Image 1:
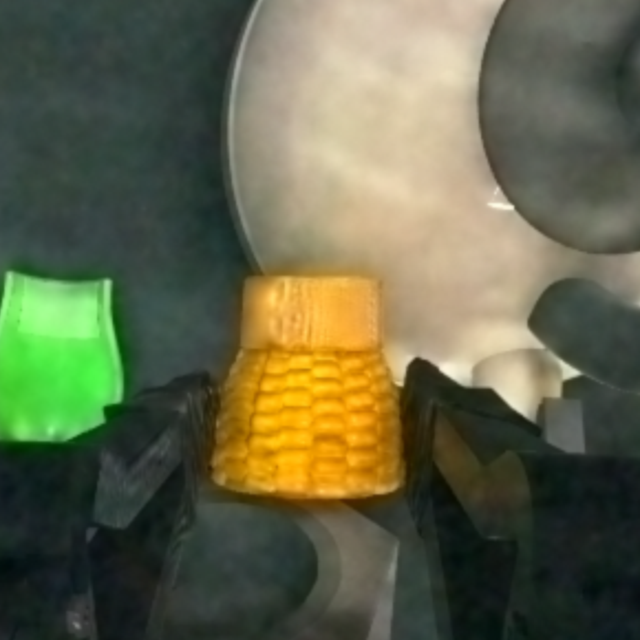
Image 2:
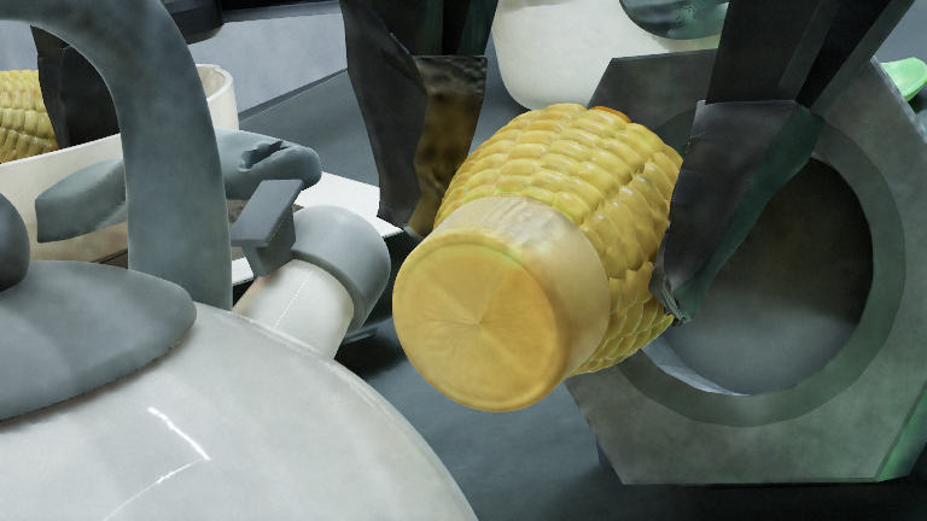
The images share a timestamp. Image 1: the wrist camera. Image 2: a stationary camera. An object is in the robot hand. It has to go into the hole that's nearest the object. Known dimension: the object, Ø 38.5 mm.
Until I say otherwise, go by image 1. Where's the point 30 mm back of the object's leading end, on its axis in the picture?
[311, 327]
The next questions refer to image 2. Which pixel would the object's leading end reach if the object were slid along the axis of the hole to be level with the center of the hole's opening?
[629, 237]
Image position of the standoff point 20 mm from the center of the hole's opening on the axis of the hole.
[710, 251]
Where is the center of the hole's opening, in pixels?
[738, 262]
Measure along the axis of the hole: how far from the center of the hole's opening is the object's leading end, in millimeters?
23 mm
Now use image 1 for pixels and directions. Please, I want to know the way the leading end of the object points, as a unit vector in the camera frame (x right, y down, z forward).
[-0.01, 0.98, 0.19]
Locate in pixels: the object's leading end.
[307, 480]
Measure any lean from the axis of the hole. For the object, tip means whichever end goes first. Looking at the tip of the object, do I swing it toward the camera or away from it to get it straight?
Away
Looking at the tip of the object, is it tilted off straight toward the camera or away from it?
Toward
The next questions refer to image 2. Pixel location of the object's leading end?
[588, 222]
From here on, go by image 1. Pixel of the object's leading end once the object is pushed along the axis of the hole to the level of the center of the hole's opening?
[306, 566]
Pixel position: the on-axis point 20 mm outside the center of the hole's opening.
[216, 492]
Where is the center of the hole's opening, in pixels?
[221, 563]
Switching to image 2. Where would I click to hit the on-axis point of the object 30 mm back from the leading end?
[506, 298]
